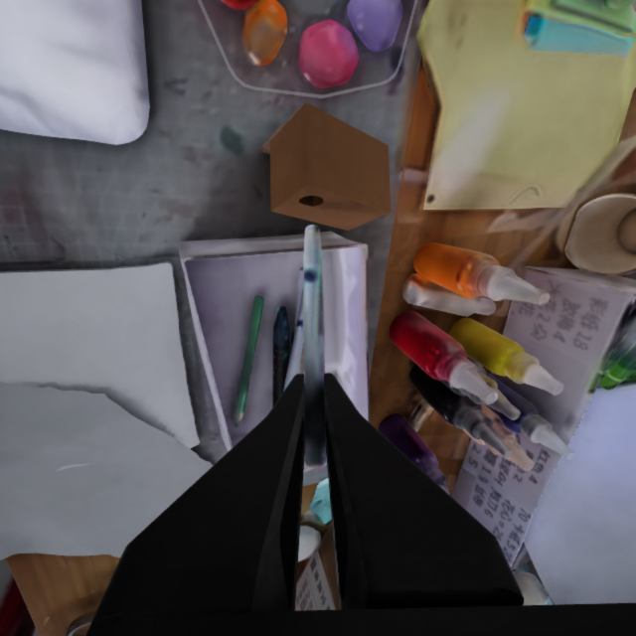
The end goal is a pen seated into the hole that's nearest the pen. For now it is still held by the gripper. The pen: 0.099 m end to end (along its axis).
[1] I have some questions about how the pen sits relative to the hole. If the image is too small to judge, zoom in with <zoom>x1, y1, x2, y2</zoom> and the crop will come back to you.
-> <zoom>250, 170, 380, 300</zoom>
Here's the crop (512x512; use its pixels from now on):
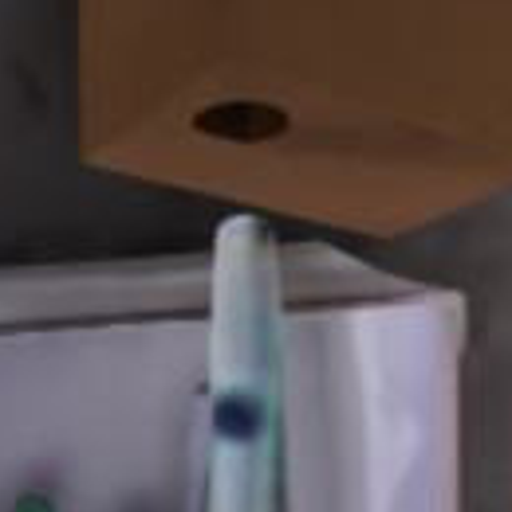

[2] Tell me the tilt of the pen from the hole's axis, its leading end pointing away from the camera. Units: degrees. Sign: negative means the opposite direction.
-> 15

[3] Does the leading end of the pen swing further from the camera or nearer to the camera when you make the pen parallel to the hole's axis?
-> nearer

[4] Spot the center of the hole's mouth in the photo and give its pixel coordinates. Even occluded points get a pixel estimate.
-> [241, 123]

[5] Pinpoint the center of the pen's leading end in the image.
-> [244, 224]

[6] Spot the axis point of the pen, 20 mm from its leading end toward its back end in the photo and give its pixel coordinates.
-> [247, 381]

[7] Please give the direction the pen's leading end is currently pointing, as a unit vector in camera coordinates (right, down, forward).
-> [-0.02, -0.95, 0.31]

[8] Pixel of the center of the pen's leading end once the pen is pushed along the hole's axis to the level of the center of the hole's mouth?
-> [242, 122]

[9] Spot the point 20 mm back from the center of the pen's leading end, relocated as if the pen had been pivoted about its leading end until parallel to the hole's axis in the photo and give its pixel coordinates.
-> [249, 396]
